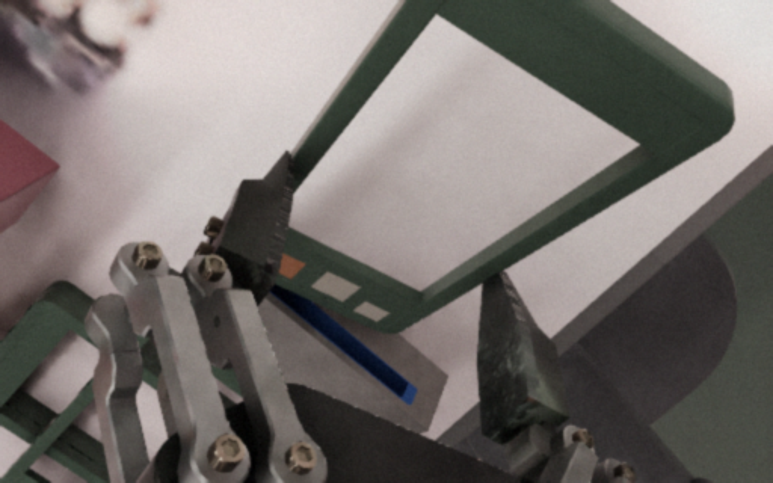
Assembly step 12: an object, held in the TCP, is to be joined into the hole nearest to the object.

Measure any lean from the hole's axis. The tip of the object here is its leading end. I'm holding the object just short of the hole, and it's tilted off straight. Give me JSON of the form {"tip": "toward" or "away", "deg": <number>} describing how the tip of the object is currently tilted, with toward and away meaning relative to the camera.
{"tip": "away", "deg": 7.6}

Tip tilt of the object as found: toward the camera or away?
As found, the tip is tilted 7.6° away from the camera.

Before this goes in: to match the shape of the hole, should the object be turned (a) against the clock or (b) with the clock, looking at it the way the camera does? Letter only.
b

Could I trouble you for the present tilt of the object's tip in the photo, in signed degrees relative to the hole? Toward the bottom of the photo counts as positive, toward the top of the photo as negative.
+4.5°

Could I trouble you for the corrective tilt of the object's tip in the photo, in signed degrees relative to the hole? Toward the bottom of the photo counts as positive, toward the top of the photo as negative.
-4.5°

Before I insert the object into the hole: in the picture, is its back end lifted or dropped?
Lifted

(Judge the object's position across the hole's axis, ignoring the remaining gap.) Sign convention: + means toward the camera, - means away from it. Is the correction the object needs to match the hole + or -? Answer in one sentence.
The correction is -.

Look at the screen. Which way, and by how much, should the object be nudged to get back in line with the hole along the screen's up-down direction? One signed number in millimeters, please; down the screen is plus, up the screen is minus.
+19.4 mm

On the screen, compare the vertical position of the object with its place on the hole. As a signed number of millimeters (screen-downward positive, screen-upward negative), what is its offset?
-19.4 mm
